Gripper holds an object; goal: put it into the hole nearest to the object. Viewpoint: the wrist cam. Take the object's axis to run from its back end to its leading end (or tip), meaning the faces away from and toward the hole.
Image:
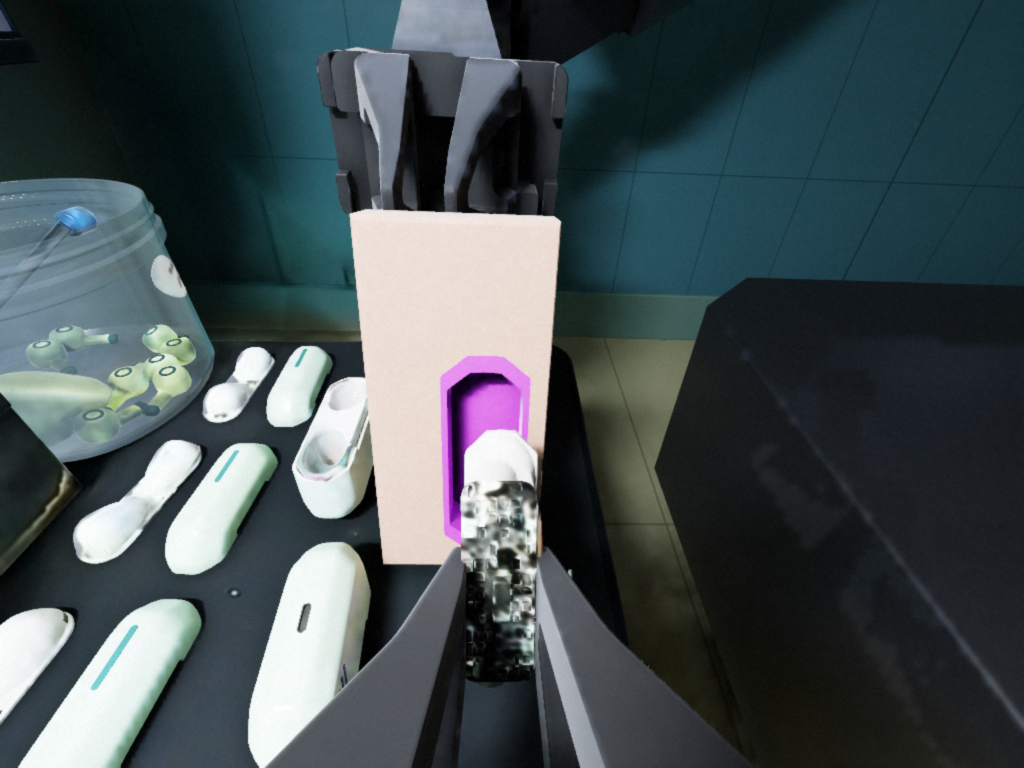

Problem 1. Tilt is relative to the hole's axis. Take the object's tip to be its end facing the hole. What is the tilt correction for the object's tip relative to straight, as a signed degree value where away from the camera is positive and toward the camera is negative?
-16°

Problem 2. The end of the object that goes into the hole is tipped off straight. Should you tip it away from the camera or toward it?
toward

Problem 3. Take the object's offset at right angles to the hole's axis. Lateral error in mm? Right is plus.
5 mm

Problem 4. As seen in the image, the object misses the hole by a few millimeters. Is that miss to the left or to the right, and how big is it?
To the right, 5 mm

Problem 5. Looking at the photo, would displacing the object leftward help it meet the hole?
Yes
